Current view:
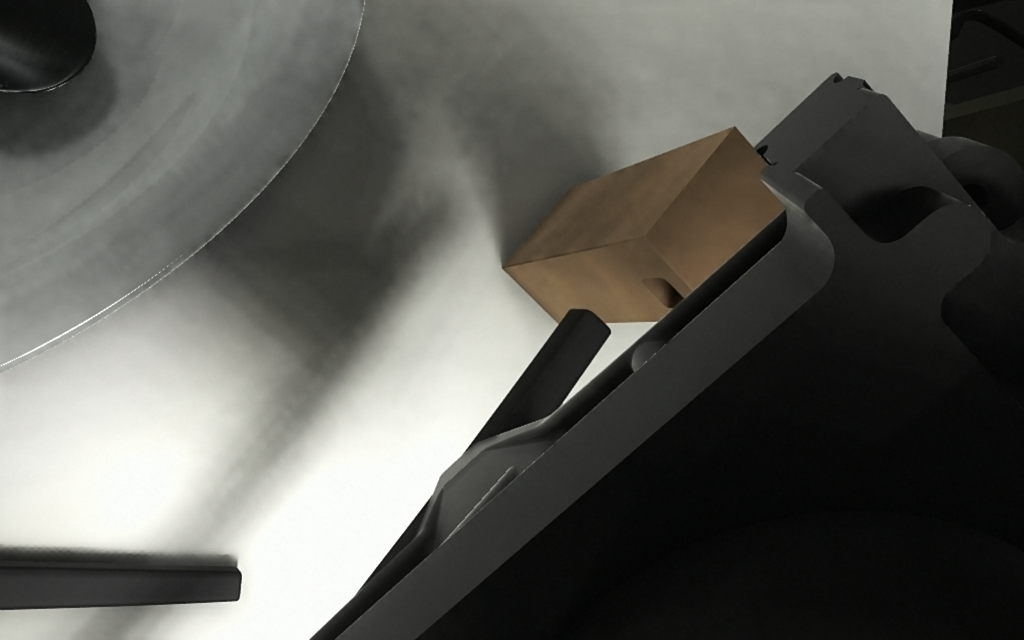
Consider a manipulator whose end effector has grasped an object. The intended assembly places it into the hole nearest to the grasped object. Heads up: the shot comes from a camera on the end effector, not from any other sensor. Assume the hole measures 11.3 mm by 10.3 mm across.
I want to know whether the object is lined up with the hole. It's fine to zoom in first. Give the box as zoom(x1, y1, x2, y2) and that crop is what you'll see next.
zoom(460, 150, 760, 450)
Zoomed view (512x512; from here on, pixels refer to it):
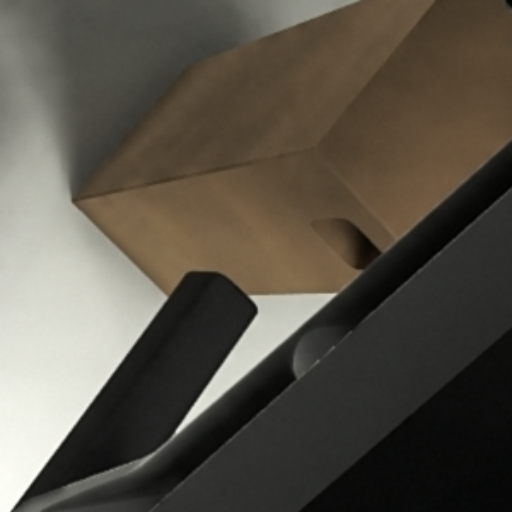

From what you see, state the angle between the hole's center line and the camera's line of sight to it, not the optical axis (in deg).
68

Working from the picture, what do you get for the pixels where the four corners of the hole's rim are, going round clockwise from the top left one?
(305, 221), (347, 216), (397, 268), (353, 271)

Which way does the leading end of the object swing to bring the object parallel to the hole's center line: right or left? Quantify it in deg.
3 deg right

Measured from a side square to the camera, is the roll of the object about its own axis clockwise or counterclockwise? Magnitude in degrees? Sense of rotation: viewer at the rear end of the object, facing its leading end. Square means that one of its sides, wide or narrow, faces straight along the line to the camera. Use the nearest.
26 deg clockwise

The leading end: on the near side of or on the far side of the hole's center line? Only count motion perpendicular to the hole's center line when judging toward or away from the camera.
Far side

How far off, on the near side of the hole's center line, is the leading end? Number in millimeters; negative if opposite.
-2

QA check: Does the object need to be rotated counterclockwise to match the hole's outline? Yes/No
Yes

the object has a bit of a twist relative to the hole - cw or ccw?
cw

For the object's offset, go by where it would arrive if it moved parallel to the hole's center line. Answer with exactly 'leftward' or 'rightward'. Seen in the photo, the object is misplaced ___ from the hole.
leftward

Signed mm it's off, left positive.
10 mm

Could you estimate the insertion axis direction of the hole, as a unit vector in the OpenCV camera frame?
[0.63, -0.74, 0.25]

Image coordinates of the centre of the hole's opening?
(350, 244)

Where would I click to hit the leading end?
(225, 288)

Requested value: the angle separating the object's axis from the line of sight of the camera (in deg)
72

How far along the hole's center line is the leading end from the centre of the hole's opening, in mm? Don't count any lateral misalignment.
16 mm

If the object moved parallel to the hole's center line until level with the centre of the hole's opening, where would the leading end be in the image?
(293, 205)
